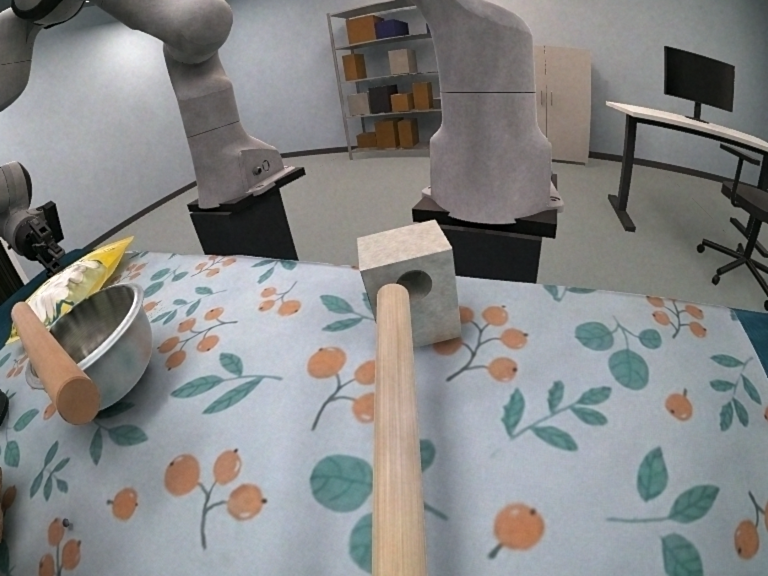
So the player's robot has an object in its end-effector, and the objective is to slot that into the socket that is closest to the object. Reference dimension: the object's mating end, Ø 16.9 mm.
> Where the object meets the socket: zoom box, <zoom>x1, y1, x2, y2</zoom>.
<zoom>310, 220, 480, 390</zoom>
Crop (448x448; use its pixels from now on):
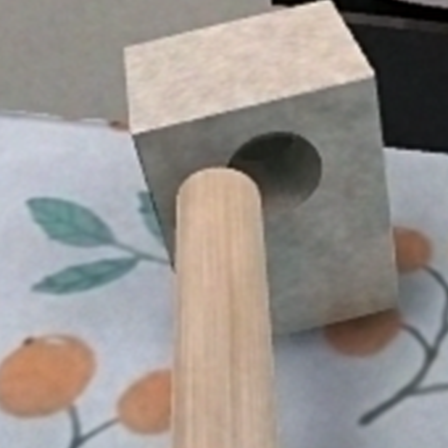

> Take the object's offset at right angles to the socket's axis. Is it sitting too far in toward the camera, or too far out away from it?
Too far in toward the camera

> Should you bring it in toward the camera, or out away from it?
Out away from it

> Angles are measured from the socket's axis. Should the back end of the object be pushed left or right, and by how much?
Right, 7°

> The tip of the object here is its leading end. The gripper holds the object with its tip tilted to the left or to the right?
The tip is tilted to the right.

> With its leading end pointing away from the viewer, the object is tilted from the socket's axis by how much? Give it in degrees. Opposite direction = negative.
-3

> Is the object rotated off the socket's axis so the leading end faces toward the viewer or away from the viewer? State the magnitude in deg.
3° toward
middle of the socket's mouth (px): (274, 174)
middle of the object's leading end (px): (218, 198)
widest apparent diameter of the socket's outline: 98 px
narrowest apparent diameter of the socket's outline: 80 px
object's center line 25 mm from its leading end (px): (221, 285)
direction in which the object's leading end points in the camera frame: [0.00, -0.62, 0.79]
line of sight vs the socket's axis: 35°
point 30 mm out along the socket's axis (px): (300, 257)
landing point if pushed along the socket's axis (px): (209, 155)
